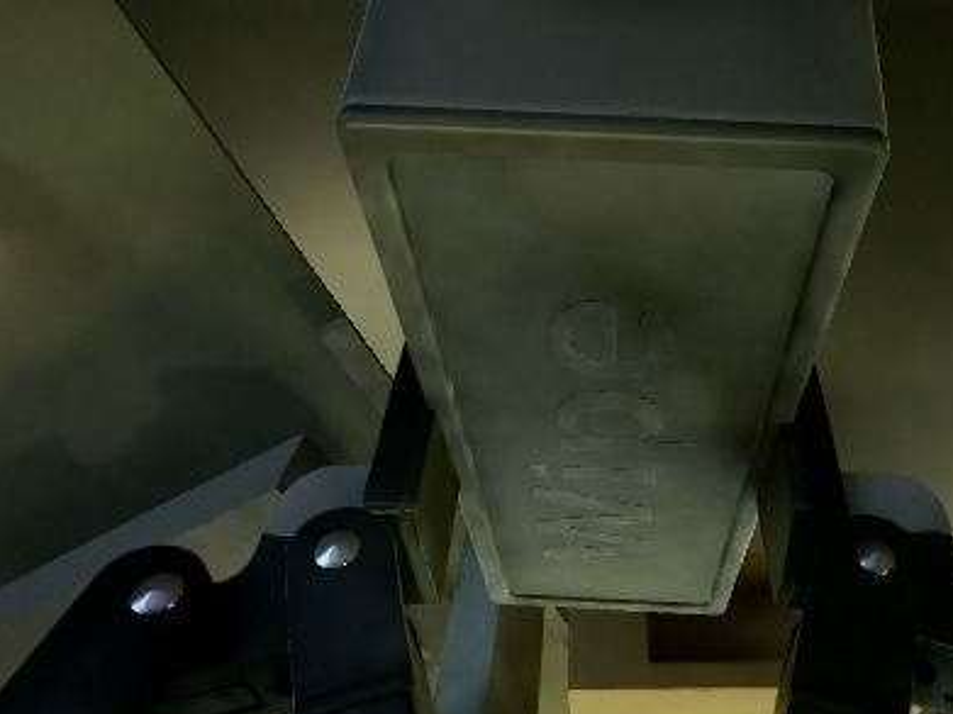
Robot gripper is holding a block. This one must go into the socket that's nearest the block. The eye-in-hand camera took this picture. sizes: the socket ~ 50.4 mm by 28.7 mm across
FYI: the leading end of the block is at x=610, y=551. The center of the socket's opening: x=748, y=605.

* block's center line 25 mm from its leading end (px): x=611, y=500
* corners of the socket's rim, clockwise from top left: x=645, y=554, x=841, y=552, x=858, y=660, x=648, y=662
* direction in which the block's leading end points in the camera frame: [-0.01, 0.47, 0.88]
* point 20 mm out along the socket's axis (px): x=759, y=570
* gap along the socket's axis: 32.6 mm
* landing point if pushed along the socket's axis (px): x=611, y=610
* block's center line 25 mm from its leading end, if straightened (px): x=610, y=492
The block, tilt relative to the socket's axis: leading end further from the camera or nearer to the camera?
further
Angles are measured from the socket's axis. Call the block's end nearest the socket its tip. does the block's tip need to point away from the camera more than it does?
no
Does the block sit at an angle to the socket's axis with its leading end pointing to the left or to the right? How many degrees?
left, 1°
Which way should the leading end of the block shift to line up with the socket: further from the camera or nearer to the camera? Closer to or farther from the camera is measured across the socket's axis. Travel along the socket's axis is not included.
further
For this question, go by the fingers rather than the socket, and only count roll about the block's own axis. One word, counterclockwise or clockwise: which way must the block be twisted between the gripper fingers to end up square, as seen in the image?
counterclockwise
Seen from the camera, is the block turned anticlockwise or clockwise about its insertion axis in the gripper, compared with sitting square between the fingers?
Clockwise
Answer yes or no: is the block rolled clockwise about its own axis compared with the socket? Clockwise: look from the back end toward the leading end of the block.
yes
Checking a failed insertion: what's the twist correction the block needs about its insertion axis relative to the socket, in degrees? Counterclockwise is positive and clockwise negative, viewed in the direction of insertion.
3°
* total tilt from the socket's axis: 4°
